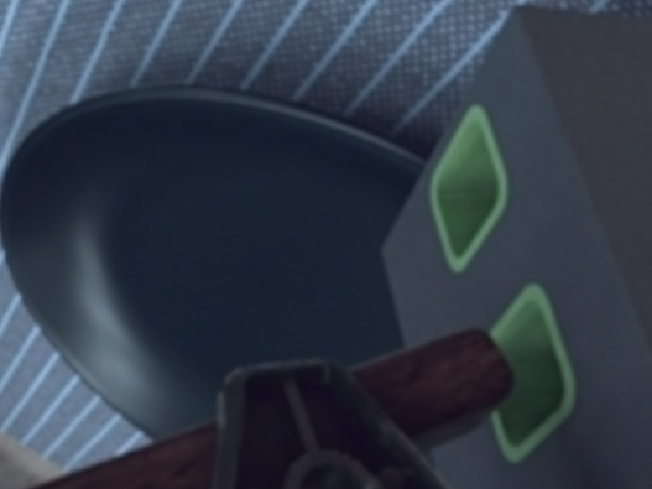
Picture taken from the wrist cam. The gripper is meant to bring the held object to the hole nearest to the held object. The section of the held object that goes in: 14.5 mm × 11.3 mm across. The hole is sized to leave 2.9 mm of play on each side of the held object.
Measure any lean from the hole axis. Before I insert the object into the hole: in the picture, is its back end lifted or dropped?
Dropped

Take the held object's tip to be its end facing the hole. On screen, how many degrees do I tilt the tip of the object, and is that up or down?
15°, down

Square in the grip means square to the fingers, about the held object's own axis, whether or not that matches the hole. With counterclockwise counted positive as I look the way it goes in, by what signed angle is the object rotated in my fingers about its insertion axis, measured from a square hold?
-2°

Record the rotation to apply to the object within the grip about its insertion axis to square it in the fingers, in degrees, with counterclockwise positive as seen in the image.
+2°

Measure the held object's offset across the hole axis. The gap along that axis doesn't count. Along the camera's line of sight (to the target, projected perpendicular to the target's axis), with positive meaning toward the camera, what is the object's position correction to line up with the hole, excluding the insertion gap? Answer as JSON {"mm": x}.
{"mm": -7}

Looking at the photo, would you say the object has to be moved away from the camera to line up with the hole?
Yes

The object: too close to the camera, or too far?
Too close

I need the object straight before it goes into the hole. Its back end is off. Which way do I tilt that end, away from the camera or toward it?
Away from the camera.
